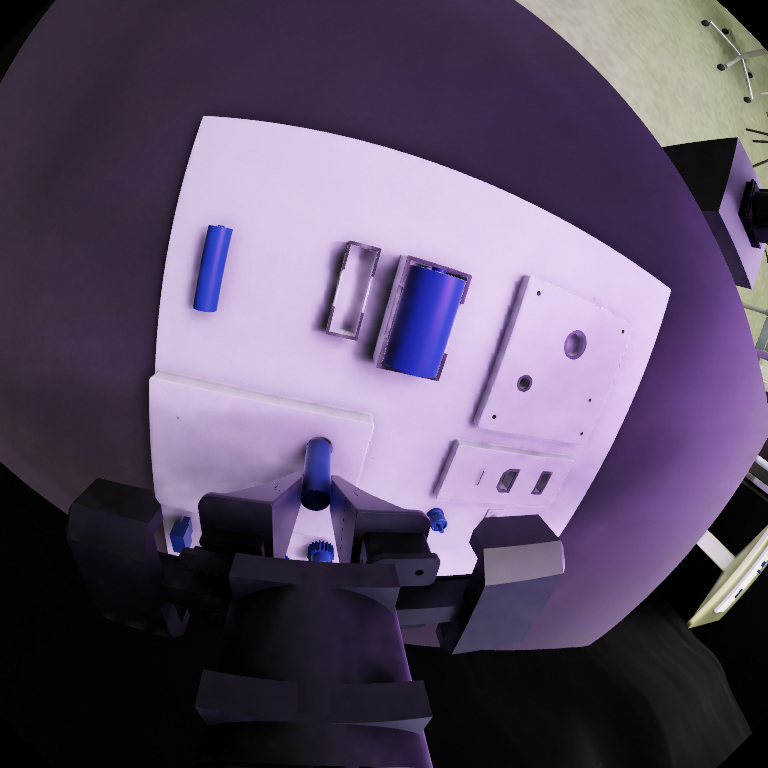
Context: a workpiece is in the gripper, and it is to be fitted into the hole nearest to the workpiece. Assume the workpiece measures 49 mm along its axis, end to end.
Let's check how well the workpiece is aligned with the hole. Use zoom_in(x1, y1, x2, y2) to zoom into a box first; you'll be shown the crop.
zoom_in(270, 420, 370, 520)
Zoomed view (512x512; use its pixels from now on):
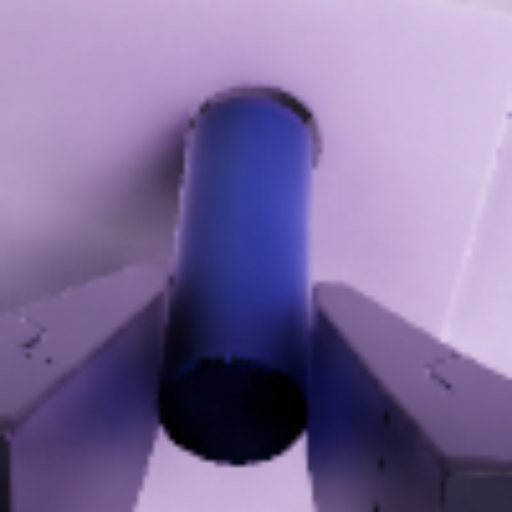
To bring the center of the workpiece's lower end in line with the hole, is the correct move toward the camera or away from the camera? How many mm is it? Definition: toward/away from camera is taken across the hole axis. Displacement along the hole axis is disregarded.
1 mm away
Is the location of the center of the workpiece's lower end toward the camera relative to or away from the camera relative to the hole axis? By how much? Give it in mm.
1 mm toward
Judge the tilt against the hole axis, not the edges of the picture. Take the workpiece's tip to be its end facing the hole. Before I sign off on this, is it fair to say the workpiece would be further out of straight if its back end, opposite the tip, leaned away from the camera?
Yes
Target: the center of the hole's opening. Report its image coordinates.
(254, 143)
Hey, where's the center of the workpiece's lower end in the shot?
(250, 146)
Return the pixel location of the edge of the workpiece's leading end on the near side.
(253, 94)
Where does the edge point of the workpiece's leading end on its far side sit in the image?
(248, 197)
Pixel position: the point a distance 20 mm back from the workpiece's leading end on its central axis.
(243, 244)
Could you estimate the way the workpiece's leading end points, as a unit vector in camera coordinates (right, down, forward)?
[-0.12, -0.41, 0.90]
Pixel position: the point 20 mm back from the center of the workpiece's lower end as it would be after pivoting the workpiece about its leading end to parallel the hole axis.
(246, 236)
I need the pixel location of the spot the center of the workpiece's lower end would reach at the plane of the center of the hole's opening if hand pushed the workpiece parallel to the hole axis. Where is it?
(251, 139)
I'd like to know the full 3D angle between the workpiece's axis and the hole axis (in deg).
4
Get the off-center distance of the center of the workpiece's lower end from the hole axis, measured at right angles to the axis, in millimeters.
1
